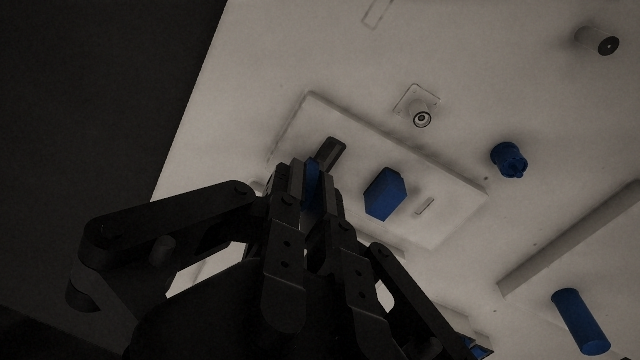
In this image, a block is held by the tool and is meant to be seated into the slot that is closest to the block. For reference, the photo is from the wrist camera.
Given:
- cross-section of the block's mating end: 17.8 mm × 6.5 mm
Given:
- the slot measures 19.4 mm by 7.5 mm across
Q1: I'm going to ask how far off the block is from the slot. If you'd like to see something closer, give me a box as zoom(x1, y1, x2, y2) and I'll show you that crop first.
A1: zoom(250, 120, 360, 230)
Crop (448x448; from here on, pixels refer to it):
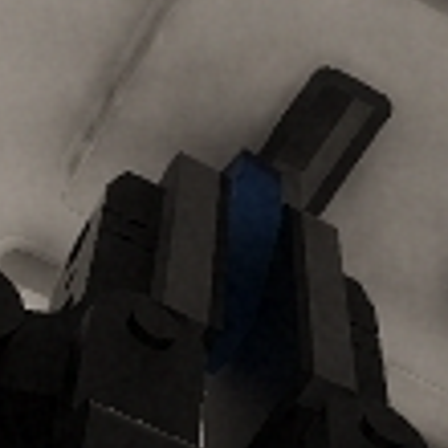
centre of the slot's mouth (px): (313, 150)
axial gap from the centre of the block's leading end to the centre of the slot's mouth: 4.3 mm
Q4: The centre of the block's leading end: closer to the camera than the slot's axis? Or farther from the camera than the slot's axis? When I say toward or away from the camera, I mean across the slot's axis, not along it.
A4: farther
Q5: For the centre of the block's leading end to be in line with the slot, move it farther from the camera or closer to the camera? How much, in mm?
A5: closer, 7.1 mm
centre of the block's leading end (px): (222, 205)
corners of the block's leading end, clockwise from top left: (243, 146), (283, 173), (202, 260), (163, 235)
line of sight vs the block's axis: 34 degrees
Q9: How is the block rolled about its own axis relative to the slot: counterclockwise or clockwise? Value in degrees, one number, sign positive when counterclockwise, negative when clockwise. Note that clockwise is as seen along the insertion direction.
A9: -8
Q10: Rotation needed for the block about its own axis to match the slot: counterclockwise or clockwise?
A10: counterclockwise
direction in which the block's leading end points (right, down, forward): [0.03, -0.58, 0.81]
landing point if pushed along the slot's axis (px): (224, 187)
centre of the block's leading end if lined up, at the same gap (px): (312, 167)
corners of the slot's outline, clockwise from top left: (326, 81), (376, 108), (300, 215), (251, 191)
